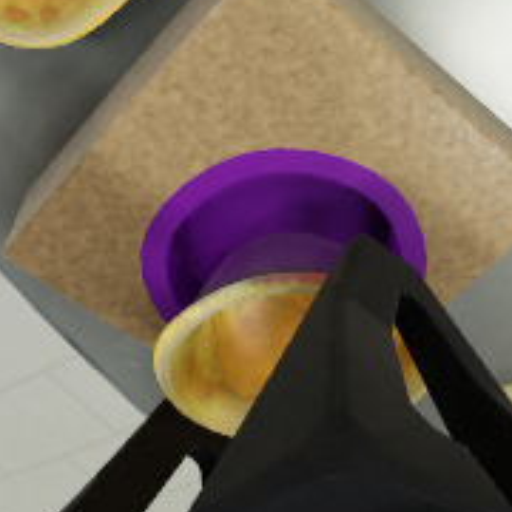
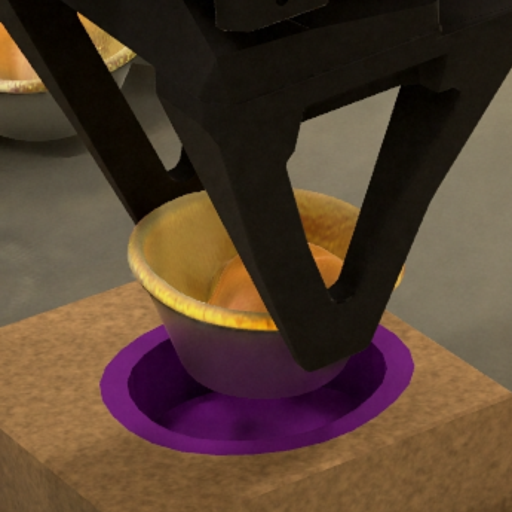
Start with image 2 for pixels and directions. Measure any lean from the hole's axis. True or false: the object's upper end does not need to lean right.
true
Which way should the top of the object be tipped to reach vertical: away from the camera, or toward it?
away
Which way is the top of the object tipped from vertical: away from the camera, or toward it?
toward
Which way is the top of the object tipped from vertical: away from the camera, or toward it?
toward
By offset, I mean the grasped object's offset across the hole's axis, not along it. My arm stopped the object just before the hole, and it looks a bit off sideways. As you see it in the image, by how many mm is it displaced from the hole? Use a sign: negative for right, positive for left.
-1.4 mm
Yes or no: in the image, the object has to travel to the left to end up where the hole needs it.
Yes
